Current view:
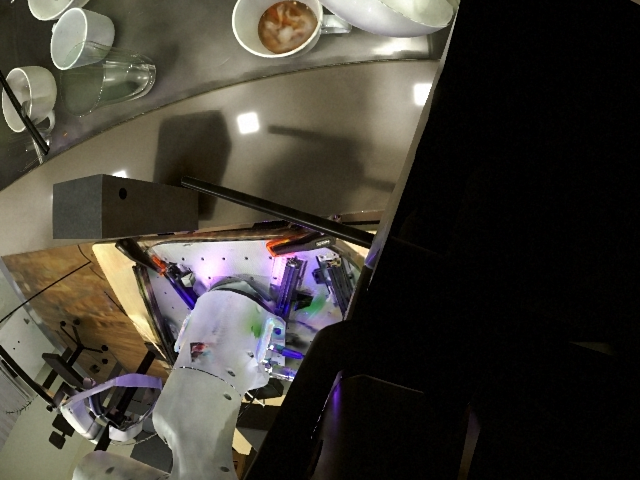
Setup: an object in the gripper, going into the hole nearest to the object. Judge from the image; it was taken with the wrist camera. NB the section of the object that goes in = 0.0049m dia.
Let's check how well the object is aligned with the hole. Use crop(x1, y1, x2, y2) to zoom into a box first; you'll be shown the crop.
crop(80, 60, 270, 250)
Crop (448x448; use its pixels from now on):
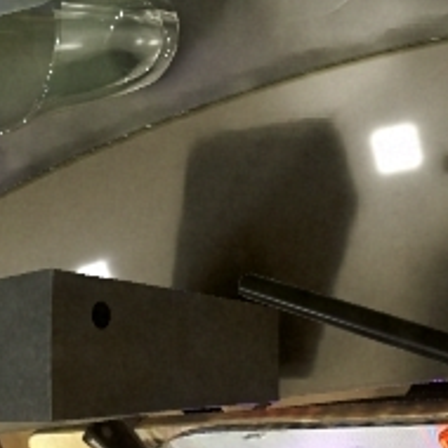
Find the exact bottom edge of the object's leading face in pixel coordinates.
(241, 295)
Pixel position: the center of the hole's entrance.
(101, 315)
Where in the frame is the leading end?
(243, 283)
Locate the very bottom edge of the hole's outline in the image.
(102, 329)
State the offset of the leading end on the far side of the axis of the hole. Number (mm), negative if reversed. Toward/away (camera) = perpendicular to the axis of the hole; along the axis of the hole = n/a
6.8
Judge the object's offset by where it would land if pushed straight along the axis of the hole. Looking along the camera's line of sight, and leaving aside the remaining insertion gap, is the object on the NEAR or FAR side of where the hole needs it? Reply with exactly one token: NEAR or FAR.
FAR
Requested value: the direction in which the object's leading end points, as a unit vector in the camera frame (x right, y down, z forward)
[-0.94, -0.32, 0.13]
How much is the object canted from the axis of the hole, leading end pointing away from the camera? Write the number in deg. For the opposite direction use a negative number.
7
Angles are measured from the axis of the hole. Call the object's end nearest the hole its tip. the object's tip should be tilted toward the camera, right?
yes
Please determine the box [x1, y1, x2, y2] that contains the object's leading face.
[235, 271, 251, 295]
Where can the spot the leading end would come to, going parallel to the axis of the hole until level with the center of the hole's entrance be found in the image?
(121, 297)
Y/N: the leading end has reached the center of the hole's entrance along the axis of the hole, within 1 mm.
no
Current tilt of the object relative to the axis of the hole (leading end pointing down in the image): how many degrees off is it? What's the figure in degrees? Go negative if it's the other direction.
-17
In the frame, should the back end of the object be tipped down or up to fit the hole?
up
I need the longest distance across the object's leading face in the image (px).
25 px
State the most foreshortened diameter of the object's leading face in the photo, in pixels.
14 px
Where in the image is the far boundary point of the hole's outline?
(110, 314)
